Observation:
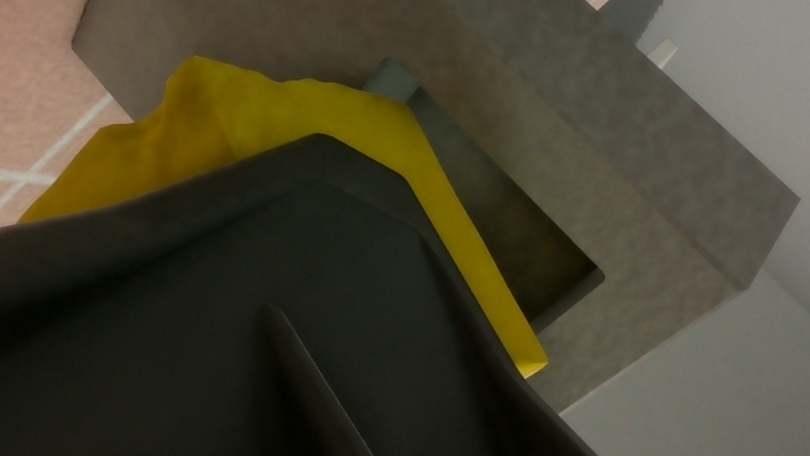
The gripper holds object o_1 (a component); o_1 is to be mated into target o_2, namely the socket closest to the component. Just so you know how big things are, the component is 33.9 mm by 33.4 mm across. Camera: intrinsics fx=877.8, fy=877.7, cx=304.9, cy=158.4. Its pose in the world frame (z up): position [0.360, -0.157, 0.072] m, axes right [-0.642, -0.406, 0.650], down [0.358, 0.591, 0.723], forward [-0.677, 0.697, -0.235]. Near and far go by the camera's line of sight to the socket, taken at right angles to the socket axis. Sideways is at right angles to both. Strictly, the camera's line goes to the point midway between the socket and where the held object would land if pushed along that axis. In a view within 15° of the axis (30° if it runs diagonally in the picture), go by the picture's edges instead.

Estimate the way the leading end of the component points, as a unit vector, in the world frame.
[-0.87, 0.32, 0.37]
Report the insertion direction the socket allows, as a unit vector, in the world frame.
[-1.00, 0.07, 0.00]
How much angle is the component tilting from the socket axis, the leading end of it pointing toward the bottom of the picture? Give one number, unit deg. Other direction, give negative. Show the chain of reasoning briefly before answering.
Leading end at (369, 301)
10 mm back along its center line: (312, 298)
If it were straight, that would be at (317, 340)
The difference has a component of 36.8 px toward the top of the picture
At about 9.29 px/mm, that's 36.8 / 9.29 = 4.0 mm
Its back end leans asin(4.0 / 10) = 24° that way, so its leading end points toward the bottom of the picture
So: 24
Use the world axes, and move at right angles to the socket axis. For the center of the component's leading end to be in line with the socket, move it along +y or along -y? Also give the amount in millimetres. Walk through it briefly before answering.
Move toward the bottom of the picture ≈ -2.1 mm, along [0.01, 0.11, 0.99]
Move to the far side ≈ -1.9 mm, along [0.07, 0.99, -0.11]
y: -2.1 × 0.11 + -1.9 × 0.99 = -2.1 mm
So: 2.1 mm -y
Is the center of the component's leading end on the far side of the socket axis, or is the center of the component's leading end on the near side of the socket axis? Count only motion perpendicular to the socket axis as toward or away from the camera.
Far side
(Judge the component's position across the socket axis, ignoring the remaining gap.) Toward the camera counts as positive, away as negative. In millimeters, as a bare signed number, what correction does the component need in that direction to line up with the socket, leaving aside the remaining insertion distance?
1.9
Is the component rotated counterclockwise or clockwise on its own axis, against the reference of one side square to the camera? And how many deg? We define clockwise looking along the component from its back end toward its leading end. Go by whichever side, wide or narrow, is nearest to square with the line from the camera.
32 degrees counterclockwise
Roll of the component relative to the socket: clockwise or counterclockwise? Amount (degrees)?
4 degrees clockwise
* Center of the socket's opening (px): (413, 246)
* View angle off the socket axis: 41 degrees
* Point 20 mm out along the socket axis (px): (315, 318)
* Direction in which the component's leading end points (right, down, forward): [0.67, 0.14, 0.73]
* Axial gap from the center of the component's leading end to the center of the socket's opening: 10.0 mm
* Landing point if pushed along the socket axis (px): (414, 266)
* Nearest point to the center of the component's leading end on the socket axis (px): (367, 279)
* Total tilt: 27 degrees
